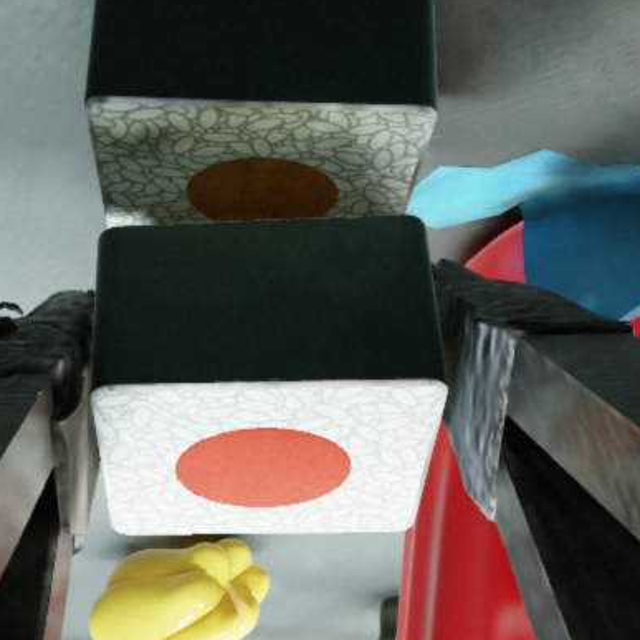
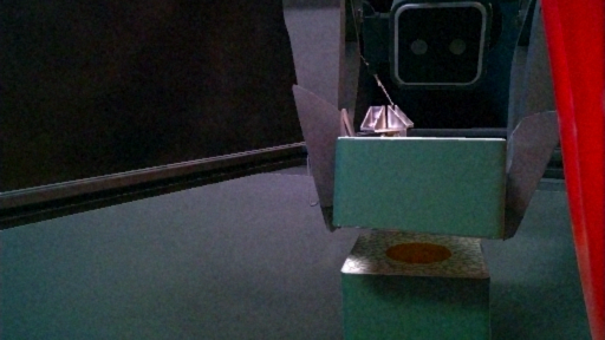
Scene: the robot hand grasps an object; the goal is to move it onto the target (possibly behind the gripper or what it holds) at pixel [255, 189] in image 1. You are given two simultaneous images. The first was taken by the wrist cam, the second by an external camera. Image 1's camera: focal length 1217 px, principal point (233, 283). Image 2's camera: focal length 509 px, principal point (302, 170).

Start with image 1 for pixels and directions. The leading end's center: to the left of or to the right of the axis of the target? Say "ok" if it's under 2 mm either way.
ok
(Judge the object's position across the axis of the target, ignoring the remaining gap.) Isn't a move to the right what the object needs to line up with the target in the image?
No
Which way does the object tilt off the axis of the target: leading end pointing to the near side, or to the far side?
far side
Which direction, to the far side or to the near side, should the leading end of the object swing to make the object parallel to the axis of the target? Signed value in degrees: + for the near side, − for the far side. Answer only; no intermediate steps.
11
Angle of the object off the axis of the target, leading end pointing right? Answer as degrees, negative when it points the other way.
-4
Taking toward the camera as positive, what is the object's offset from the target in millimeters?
-12 mm
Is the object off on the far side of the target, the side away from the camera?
Yes
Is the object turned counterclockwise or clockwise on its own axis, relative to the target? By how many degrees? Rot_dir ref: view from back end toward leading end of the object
counterclockwise, 1 degree
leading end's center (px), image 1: (257, 310)
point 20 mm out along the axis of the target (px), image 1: (250, 351)
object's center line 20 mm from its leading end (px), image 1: (265, 458)
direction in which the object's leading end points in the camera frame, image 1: [-0.04, -0.82, 0.57]
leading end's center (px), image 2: (415, 227)
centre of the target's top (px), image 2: (415, 250)
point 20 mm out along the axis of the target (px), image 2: (413, 180)
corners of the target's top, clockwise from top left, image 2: (359, 231), (480, 232), (492, 275), (338, 270)
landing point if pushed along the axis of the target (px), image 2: (416, 264)
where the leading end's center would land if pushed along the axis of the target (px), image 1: (259, 237)
